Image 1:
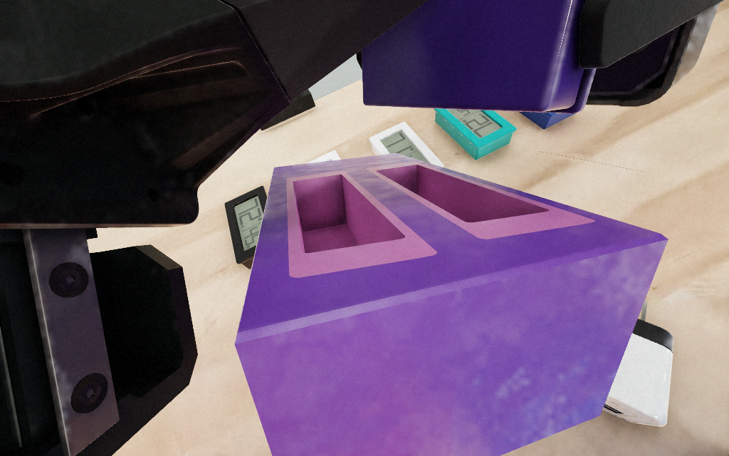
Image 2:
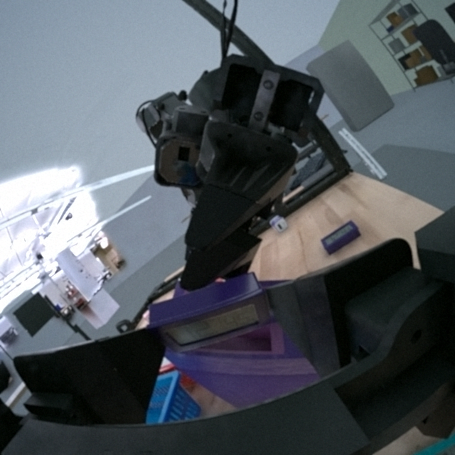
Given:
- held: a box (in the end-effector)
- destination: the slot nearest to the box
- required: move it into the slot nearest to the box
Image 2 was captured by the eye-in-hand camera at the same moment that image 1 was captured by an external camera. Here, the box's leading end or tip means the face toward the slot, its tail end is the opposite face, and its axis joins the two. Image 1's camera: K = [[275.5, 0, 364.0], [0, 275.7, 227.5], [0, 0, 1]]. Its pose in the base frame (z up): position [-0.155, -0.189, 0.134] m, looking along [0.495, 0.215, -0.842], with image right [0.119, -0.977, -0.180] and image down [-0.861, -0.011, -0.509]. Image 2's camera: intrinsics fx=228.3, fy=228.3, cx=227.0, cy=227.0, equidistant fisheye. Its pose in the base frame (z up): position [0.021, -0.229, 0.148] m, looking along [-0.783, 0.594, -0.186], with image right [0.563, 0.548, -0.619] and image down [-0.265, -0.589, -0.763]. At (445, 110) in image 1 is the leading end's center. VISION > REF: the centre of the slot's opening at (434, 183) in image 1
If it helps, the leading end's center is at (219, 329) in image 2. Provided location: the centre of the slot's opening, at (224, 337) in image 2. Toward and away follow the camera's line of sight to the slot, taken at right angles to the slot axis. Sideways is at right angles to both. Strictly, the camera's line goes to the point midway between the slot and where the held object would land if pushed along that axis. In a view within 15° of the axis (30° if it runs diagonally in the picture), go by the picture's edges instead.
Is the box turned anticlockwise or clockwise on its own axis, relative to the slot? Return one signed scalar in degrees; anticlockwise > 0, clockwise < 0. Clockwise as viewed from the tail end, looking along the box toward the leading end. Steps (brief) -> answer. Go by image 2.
Across its leading end, its midline runs from (173, 342) to (267, 313)
Matched to the slot, that would run from (174, 327) to (270, 328)
So it's rolled about 20° anticlockwise
Final answer: 20
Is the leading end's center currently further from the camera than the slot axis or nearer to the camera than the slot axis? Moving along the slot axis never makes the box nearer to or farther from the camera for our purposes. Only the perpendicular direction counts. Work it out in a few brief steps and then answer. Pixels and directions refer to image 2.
Image 2: leading end at (219, 329), slot at (224, 337)
Image 1: leading end at (445, 110), slot at (434, 183)
Let g be the gap along the axis, d the offset away from image 2's camera, and s the offset to the right in image 2
s ≈ -0.8 mm
In image 2 it looks 5.4 mm out along the axis: 0.44 g + 0.9 d + 0.01 s = 5.4
In image 1 it looks 19.0 mm out along the axis: 0.97 g - 0.21 d + 0.13 s = 19.0
Solving: g = 19.0 mm, d = -3.3 mm
Final answer: nearer
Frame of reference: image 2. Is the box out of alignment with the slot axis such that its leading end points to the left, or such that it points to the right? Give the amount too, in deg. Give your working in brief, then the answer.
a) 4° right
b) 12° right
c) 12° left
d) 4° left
Leading end at (219, 329)
30 mm back along its center line: (202, 302)
If it were straight, that would be at (207, 301)
The difference has a component of 5.0 px to the left
At about 2.16 px/mm, that's 5.0 / 2.16 = 2.3 mm
Its tail end leans asin(2.3 / 30) = 4° that way, so its leading end points to the right
Final answer: a
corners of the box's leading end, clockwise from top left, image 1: (361, 109), (395, 106), (584, 113), (549, 119)
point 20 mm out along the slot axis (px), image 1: (436, 107)
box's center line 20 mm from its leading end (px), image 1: (454, 16)
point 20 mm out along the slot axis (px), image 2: (218, 323)
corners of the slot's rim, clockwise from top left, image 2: (184, 322), (272, 325), (272, 351), (178, 345)
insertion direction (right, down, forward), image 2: [0.17, 0.77, 0.61]
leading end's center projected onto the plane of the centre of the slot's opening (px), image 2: (225, 342)
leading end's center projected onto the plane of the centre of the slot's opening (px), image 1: (443, 181)
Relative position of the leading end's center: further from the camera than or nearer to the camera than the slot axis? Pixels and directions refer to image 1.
further
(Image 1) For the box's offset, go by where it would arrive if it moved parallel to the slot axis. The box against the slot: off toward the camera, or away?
away
